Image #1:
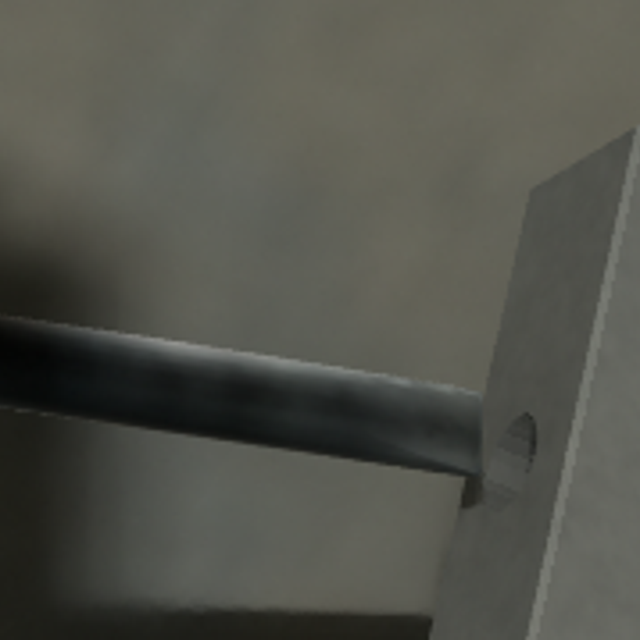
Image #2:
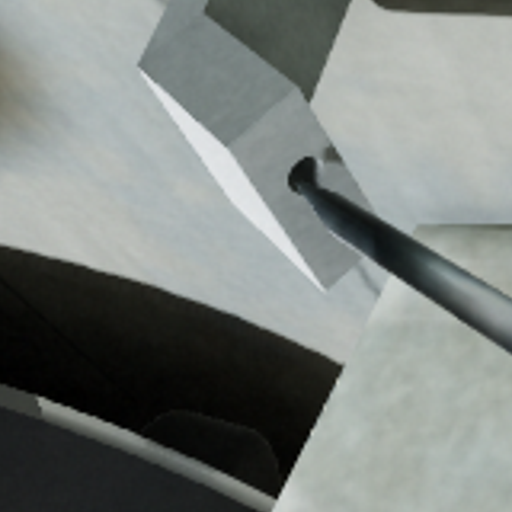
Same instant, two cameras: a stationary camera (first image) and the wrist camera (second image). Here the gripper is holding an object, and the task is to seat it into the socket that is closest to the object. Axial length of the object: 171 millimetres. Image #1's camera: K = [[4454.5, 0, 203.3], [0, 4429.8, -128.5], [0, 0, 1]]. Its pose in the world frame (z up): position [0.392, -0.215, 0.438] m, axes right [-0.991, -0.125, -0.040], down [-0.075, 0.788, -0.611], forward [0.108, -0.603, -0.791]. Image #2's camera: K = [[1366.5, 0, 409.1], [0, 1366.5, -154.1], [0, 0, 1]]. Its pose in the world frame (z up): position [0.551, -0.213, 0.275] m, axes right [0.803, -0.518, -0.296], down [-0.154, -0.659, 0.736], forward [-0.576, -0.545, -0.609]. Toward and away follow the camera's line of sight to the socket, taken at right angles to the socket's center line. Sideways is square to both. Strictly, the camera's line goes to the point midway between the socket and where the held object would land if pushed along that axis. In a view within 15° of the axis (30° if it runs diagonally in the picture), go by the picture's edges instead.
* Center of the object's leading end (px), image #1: (480, 435)
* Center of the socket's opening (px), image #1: (510, 463)
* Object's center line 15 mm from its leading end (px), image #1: (267, 399)
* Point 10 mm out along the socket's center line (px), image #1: (378, 408)
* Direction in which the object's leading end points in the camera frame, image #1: [0.92, 0.20, 0.34]
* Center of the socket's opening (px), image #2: (306, 175)
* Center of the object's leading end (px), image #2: (307, 194)
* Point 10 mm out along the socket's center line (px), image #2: (338, 204)
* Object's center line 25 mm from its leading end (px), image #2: (383, 244)
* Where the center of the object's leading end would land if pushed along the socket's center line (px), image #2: (296, 185)
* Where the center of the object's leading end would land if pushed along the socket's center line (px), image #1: (527, 454)
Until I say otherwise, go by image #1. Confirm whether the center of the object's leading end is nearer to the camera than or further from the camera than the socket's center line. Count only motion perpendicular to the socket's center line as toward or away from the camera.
Nearer
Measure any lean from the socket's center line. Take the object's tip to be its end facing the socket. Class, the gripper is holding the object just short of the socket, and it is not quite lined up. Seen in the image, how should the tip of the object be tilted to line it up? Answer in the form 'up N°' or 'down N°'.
down 12°
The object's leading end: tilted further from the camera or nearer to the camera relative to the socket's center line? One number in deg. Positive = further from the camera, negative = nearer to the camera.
3
